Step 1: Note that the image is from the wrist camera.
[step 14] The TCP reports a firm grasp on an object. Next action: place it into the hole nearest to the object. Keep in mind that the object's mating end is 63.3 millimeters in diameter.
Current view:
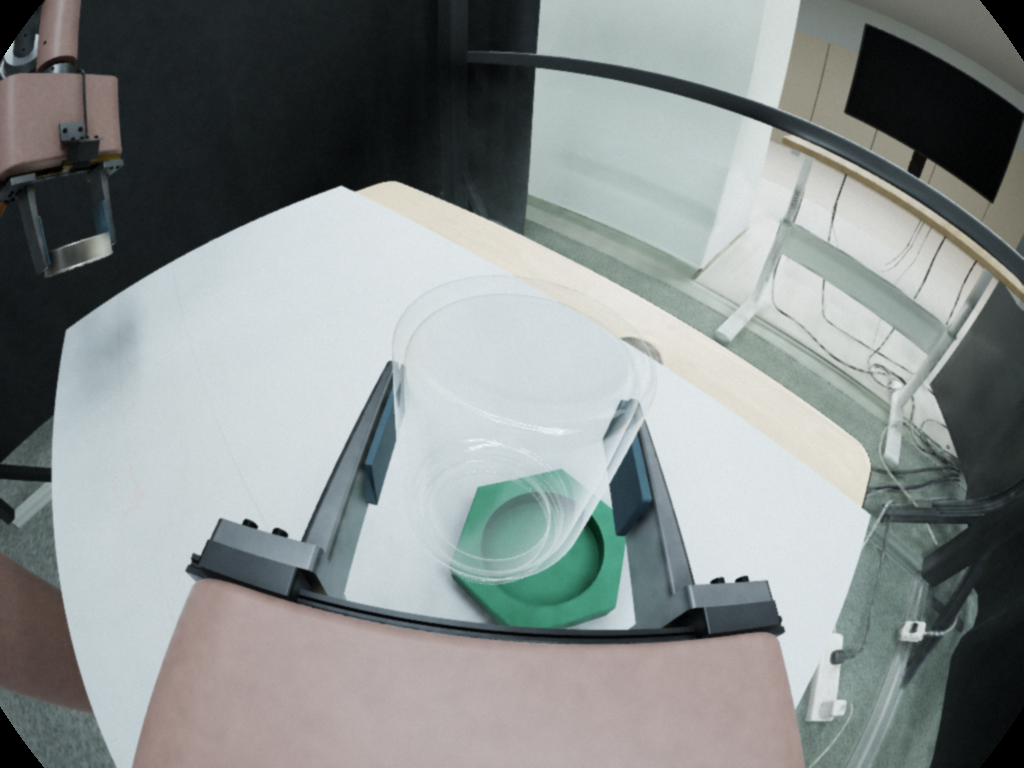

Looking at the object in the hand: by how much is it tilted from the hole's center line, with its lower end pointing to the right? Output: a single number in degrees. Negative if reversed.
-6

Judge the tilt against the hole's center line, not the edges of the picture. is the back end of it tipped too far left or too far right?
right

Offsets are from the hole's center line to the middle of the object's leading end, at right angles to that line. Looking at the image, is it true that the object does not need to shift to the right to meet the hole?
No

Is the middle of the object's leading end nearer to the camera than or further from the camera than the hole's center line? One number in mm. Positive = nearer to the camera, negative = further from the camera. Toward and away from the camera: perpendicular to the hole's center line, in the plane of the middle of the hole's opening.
5

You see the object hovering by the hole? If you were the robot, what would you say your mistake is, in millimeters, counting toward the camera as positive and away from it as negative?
+5 mm

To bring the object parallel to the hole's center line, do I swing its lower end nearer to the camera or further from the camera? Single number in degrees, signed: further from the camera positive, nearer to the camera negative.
7

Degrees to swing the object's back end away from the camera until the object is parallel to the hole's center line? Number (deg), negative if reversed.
-7

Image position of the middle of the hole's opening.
[543, 545]

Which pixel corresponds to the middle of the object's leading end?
[488, 523]

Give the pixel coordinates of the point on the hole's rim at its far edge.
[548, 492]

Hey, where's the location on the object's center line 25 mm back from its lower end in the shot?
[495, 492]

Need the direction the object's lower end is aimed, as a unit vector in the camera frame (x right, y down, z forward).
[-0.16, 0.75, 0.64]

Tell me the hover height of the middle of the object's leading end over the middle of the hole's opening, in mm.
31

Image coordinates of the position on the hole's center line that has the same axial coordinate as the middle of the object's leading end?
[550, 522]

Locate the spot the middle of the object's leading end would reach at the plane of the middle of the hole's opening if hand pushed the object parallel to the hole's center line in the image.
[488, 547]
